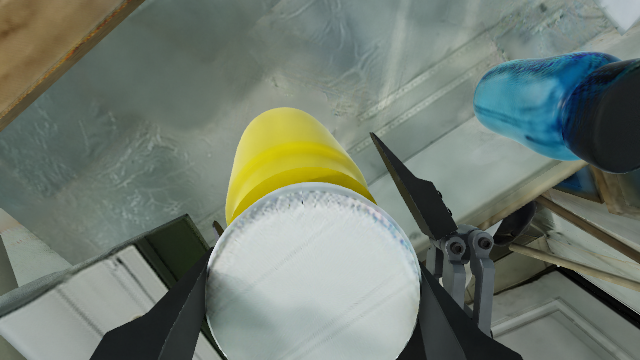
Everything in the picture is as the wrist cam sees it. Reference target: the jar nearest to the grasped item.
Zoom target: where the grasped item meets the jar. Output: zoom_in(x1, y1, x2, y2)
zoom_in(120, 50, 430, 360)
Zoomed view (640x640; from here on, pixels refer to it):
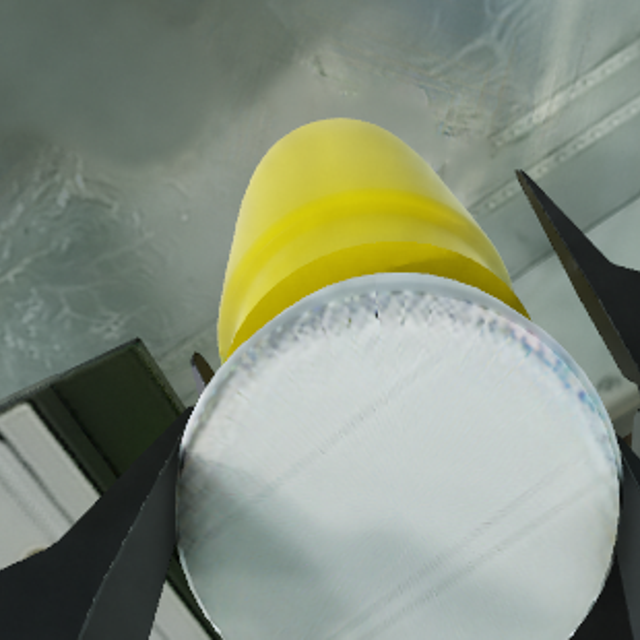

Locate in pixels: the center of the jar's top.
[388, 396]

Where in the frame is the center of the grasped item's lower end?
[399, 459]

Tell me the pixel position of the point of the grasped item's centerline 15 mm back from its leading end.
[401, 502]

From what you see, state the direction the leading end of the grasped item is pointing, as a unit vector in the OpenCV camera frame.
[-0.04, -0.10, 0.99]

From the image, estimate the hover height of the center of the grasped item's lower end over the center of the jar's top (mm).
11.2 mm

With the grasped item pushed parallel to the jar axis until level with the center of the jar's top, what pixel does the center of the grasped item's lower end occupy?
[389, 419]

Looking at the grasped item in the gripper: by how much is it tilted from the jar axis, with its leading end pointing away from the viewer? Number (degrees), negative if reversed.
16

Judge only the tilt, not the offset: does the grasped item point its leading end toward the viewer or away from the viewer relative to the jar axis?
away

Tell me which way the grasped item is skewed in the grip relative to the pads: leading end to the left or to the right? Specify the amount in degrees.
0°

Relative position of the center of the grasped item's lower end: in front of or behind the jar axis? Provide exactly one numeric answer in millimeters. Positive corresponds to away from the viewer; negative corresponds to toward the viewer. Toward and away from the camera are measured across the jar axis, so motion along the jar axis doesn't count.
4.3

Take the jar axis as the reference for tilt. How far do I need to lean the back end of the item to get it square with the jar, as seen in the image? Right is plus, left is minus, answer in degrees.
4°

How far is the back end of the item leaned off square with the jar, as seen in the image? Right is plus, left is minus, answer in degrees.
-4°
